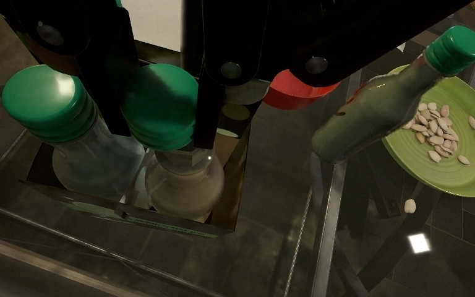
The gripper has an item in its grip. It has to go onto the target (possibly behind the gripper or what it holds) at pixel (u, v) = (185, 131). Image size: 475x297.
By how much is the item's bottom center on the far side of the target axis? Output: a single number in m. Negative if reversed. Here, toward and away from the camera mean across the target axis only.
0.0034
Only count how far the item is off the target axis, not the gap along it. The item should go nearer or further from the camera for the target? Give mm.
Nearer, 3.4 mm.
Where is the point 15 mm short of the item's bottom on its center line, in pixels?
x=162, y=97
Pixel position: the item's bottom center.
x=165, y=119
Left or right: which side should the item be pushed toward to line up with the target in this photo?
right
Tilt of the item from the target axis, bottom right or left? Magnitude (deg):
0°
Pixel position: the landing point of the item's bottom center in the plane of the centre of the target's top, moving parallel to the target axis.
x=166, y=124
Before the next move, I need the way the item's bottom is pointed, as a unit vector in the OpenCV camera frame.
[-0.18, 0.37, 0.91]
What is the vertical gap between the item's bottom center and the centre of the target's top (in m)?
0.0038 m
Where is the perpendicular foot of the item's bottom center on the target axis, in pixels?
x=185, y=126
